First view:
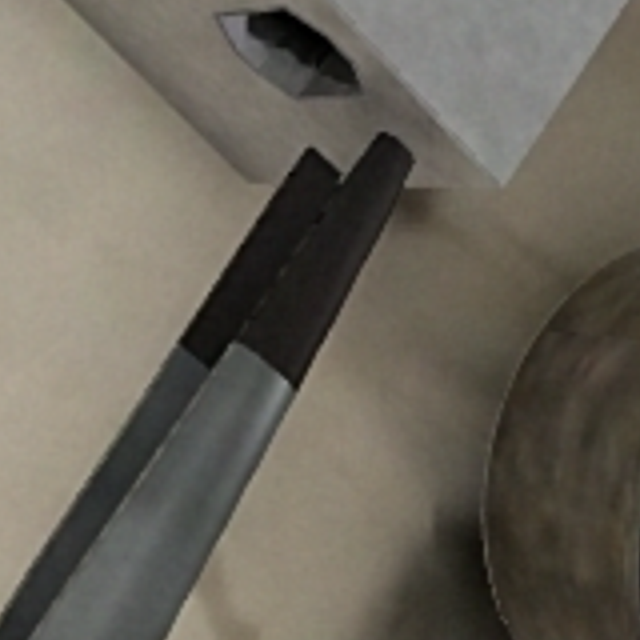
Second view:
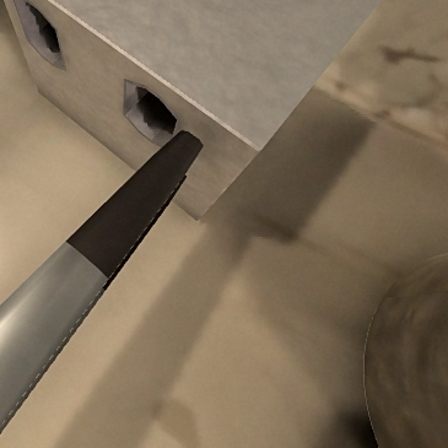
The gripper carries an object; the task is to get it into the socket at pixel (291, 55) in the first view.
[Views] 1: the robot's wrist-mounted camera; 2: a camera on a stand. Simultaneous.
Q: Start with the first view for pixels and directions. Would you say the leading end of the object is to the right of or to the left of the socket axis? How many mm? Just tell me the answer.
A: right, 12.9 mm
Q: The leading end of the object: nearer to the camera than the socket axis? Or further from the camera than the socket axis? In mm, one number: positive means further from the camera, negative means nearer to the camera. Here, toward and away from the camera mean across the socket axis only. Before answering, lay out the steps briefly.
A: The first view: leading end at (360, 153), socket at (291, 55)
The second view: leading end at (183, 156), socket at (148, 117)
Let g be the gap along the axis, d the offset away from the first view's camera, and s the offset to the right in the first view
s ≈ 12.9 mm
In the first view it looks 4.3 mm out along the axis: 0.92 g + 0.39 d - 0.01 s = 4.3
In the second view it looks 10.8 mm across the axis (right is positive): 0.67 d + 0.75 s = 10.8
Solving: g = 4.1 mm, d = 1.7 mm
Final answer: +1.7
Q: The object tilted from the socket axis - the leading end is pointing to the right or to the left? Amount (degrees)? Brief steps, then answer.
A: Leading end at (360, 153)
50 mm back along its center line: (142, 526)
If it were straight, that would be at (102, 511)
The difference has a component of 39.2 px to the right
At about 9.56 px/mm, that's 39.2 / 9.56 = 4.1 mm
Its back end leans asin(4.1 / 50) = 5° that way, so its leading end points to the left
Final answer: left, 5 degrees
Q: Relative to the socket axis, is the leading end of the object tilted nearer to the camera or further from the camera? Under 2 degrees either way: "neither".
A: further
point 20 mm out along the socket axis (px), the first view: (190, 189)
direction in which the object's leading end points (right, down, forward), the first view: [0.48, -0.79, 0.38]
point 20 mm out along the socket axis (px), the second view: (88, 179)
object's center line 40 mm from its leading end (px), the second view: (45, 315)
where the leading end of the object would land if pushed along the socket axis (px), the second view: (195, 142)
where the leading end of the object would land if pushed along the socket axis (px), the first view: (379, 127)
